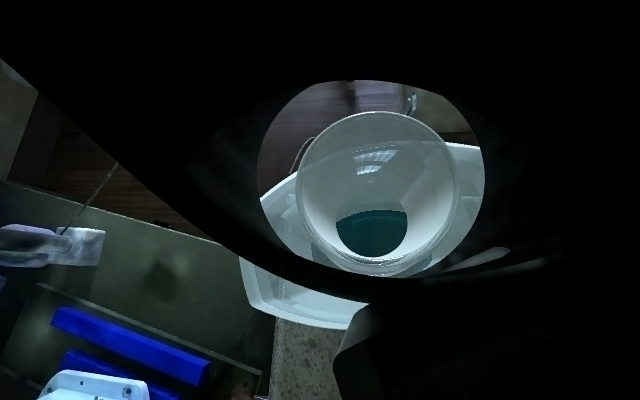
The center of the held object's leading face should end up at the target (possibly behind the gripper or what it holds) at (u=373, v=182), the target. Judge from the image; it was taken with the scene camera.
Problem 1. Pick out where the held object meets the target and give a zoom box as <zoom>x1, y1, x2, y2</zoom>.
<zoom>140, 30, 510, 400</zoom>
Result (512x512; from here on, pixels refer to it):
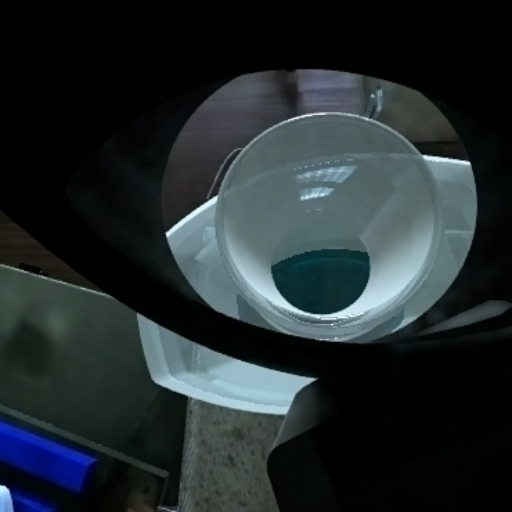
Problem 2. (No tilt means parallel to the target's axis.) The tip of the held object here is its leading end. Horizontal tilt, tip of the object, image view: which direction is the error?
Left
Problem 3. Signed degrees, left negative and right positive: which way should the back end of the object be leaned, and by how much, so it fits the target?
-4°
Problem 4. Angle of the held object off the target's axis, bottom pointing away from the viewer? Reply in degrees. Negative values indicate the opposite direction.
-1
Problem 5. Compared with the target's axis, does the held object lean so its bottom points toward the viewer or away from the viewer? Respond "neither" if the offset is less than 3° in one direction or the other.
neither
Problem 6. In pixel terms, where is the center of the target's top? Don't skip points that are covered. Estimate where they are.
(323, 211)
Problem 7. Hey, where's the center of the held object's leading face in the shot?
(311, 187)
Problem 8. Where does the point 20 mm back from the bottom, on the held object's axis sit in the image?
(327, 87)
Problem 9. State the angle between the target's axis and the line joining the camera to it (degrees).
18°
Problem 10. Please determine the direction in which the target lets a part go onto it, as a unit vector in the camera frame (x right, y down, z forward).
[0.17, 0.25, 0.95]
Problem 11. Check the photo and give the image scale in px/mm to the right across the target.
6.7
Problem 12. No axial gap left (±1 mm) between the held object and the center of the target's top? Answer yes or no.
no
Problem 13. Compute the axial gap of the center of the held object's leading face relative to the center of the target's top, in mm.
9.3 mm
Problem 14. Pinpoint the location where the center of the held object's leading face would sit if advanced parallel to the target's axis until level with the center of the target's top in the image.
(312, 210)
